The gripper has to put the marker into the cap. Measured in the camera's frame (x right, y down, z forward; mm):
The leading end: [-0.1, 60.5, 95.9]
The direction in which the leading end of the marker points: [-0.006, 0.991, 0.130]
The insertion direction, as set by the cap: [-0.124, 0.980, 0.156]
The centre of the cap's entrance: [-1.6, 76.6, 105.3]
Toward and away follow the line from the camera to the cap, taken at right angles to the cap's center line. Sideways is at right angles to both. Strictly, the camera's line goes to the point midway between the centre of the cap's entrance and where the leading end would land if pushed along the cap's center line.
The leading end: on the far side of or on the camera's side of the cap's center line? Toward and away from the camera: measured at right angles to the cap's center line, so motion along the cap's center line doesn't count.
Camera's side

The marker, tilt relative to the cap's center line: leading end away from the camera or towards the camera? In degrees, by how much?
Towards, 1°

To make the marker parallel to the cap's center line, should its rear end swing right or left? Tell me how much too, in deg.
Right, 7°
